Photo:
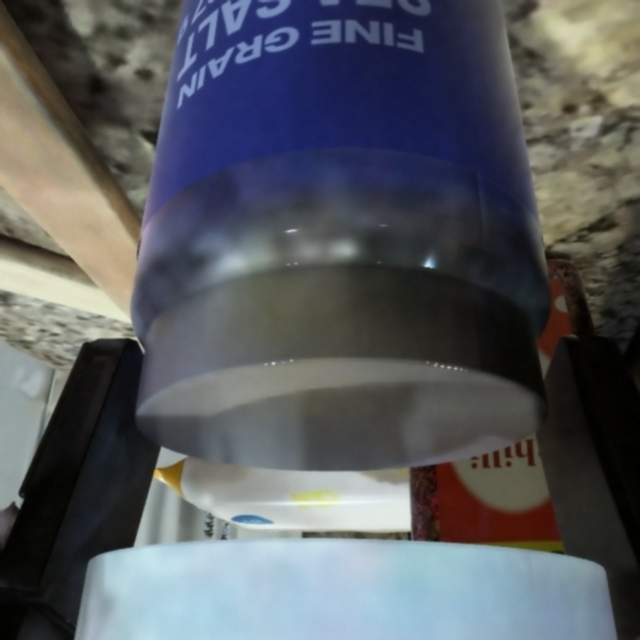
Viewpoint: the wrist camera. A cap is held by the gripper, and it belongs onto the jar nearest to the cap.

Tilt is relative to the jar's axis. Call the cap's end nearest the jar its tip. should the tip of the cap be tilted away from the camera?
no
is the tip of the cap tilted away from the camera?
yes
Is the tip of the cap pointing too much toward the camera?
No
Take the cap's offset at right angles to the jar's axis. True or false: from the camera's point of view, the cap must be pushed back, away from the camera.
False
